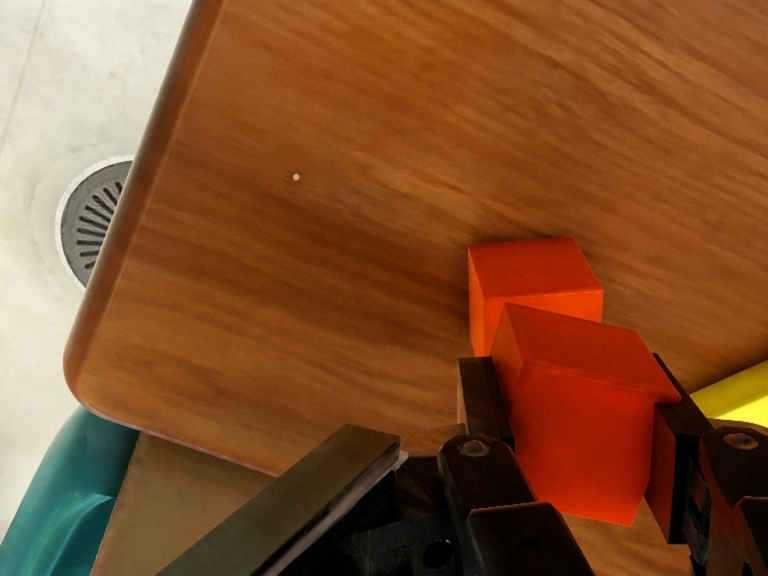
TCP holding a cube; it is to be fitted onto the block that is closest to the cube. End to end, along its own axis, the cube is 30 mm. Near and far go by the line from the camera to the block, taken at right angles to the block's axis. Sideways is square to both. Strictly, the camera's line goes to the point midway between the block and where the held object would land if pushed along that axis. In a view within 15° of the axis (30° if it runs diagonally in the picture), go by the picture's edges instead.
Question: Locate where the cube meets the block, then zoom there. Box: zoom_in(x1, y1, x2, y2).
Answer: zoom_in(290, 156, 710, 576)
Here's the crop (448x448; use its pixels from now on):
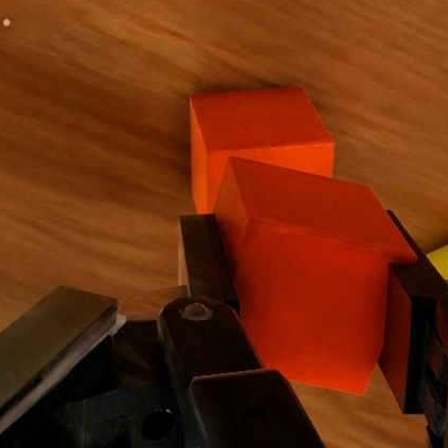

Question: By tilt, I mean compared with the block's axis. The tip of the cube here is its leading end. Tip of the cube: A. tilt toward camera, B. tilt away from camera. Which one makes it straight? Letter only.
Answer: A

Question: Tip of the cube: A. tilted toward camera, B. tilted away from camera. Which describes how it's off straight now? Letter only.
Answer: B

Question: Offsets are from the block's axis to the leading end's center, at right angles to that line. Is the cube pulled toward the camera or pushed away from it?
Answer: pulled

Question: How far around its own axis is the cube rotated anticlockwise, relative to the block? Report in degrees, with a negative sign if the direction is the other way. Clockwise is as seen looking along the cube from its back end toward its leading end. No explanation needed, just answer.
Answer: -17

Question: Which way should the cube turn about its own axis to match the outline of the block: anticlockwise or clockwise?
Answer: Anticlockwise

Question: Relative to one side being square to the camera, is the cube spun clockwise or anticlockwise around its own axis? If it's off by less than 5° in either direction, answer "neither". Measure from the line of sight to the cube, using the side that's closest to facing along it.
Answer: Clockwise

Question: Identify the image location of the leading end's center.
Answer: (279, 233)

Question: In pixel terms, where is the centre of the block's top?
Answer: (269, 202)

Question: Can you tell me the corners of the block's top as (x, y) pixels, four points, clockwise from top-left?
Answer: (207, 151), (335, 141), (327, 249), (207, 259)

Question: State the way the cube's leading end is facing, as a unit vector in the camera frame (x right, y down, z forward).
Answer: [0.03, -0.34, 0.94]

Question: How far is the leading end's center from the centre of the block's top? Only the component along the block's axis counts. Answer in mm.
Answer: 22.8 mm

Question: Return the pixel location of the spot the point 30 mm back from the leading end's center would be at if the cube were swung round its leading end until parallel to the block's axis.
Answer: (318, 333)

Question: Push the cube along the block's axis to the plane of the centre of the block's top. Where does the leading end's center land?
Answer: (256, 175)
